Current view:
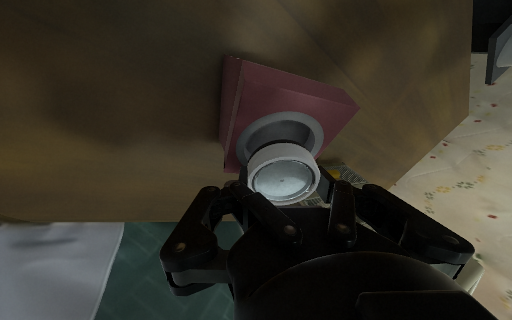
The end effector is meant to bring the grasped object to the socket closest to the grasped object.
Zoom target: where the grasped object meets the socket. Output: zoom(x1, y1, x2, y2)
zoom(230, 90, 360, 220)
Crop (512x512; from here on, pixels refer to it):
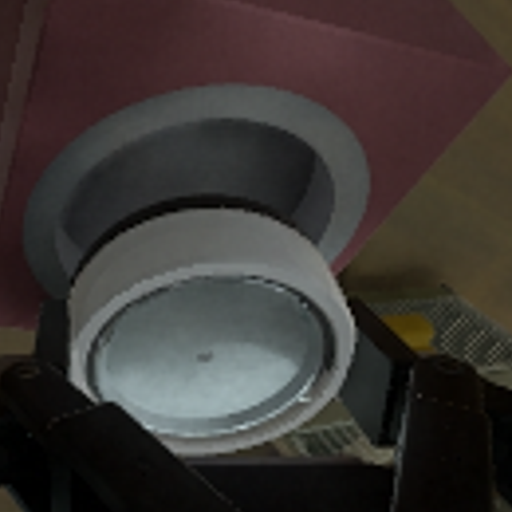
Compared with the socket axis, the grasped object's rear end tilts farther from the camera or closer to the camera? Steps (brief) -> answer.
If it were straight, the grasped object would be seen about 54° from end-on
It's seen about 43° from end-on
Its rear end leans 54 - 43 = 11° closer to the camera, so its leading end points farther from the camera
Answer: Closer
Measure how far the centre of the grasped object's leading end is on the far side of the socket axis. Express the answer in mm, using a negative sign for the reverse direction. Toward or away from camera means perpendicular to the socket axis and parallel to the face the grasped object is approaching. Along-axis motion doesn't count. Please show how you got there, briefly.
Leading end at [194, 299], socket at [194, 233]
Gap along the axis ≈ 6.9 mm
Pushed straight in, it lands at [189, 280]
Its miss has a component of 43.9 px farther from the camera
Scale that way ≈ 2.31 px/mm
Offset = 43.9 / 2.31 = 19.0 mm
Answer: 19.0
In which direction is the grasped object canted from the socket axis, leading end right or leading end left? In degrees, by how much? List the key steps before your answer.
Leading end at [194, 299]
20 mm back along its center line: [205, 351]
If it were straight, that would be at [208, 360]
The difference has a component of 1.1 px left
At about 3.93 px/mm, that's 1.1 / 3.93 = 0.3 mm
Its rear end leans asin(0.3 / 20) = 1° that way, so its leading end points right
Answer: 1° right
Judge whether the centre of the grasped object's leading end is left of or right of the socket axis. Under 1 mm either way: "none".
Left
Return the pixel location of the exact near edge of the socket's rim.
[169, 126]
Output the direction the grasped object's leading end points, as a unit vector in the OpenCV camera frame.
[-0.03, -0.64, 0.77]
